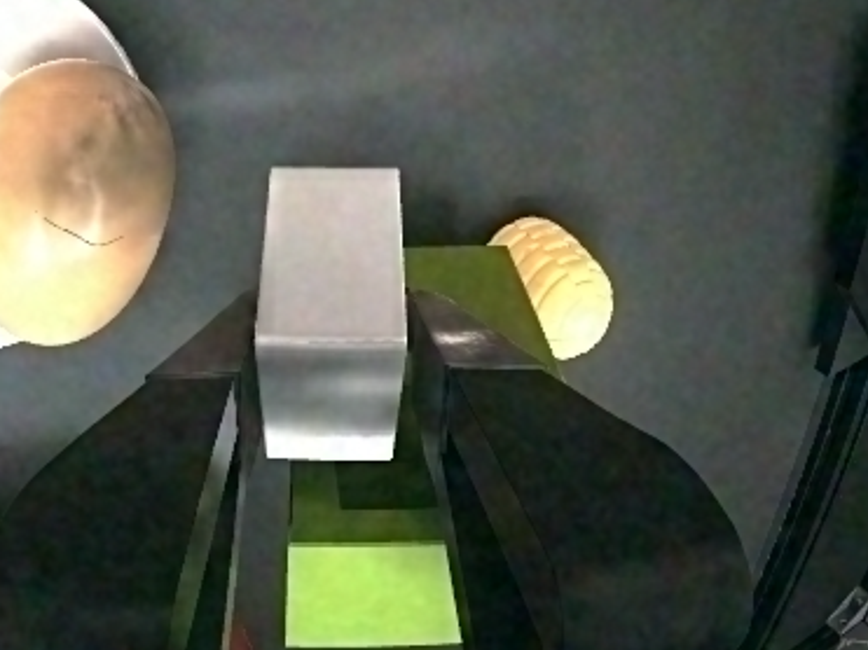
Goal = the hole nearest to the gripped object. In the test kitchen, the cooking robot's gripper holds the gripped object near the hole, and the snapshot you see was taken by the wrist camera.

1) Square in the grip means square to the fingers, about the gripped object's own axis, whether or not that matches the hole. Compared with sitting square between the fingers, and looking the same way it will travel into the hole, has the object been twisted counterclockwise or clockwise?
clockwise

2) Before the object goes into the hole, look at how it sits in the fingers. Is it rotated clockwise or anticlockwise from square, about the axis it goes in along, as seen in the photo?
It's rotated clockwise from square.

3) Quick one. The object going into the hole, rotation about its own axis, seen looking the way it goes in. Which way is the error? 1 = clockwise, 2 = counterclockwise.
1

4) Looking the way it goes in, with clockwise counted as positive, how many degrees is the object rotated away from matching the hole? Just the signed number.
+2

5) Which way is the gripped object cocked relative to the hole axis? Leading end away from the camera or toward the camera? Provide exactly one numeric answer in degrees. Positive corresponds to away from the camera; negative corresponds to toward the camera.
22

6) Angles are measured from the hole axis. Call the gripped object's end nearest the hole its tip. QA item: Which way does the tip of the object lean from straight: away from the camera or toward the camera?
The tip leans 22° away from the camera.
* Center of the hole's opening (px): (398, 442)
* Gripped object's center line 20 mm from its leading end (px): (332, 311)
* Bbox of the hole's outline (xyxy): [332, 384, 474, 510]
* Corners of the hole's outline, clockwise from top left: (332, 385), (448, 384), (474, 506), (336, 510)
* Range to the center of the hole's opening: 17.4 cm
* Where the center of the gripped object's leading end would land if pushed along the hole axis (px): (328, 444)
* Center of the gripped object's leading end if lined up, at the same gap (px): (404, 373)
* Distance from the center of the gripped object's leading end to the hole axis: 13 mm
